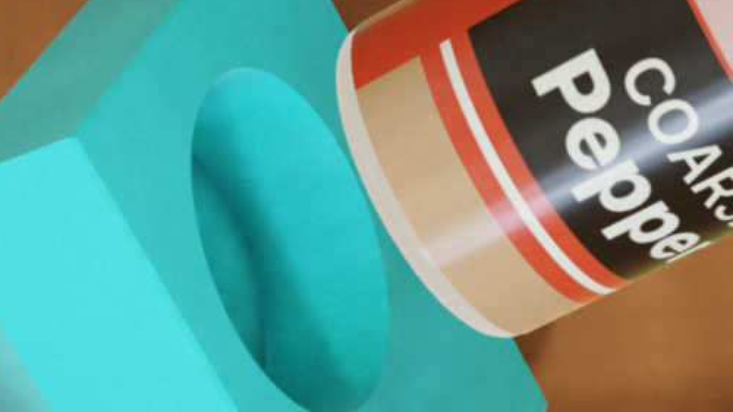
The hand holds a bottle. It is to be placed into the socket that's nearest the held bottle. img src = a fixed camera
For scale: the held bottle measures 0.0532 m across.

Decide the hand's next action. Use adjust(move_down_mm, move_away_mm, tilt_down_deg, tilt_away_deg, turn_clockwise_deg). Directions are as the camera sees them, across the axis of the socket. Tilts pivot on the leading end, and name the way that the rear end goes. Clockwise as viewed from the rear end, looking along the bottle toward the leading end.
adjust(1.4, 2.0, 9, -5, 0)
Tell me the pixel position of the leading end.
(423, 188)
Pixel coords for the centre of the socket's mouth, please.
(295, 239)
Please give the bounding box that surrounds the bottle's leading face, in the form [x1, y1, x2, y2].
[328, 41, 511, 340]
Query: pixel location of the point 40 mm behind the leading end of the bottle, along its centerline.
(653, 67)
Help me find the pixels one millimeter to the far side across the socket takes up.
3.0
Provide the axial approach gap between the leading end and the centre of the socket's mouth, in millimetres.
25 mm
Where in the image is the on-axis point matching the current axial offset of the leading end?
(431, 194)
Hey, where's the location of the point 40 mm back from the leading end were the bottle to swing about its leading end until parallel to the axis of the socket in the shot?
(663, 108)
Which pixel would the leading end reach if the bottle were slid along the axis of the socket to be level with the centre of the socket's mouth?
(286, 233)
